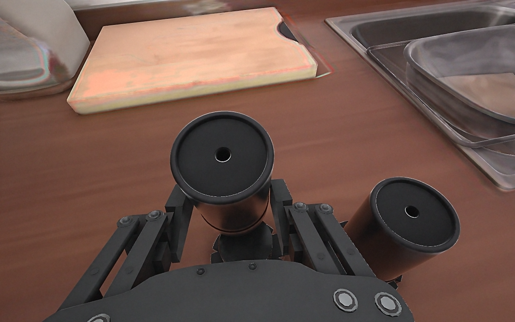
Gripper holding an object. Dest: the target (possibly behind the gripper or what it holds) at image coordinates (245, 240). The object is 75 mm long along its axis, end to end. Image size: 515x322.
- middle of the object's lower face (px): (235, 203)
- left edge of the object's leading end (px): (203, 210)
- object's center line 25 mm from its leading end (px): (232, 192)
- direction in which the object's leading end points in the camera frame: [-0.02, 0.43, 0.90]
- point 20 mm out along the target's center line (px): (243, 228)
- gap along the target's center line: 9.7 mm
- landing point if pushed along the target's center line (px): (236, 209)
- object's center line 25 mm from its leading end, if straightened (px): (231, 183)

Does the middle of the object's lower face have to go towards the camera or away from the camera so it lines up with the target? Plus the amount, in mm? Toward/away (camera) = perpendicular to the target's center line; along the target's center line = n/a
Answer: 22.8 mm towards

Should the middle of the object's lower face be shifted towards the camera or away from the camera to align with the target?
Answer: towards

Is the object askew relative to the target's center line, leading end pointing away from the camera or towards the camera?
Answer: away

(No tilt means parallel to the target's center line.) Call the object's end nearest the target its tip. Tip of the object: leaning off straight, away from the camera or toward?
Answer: Away
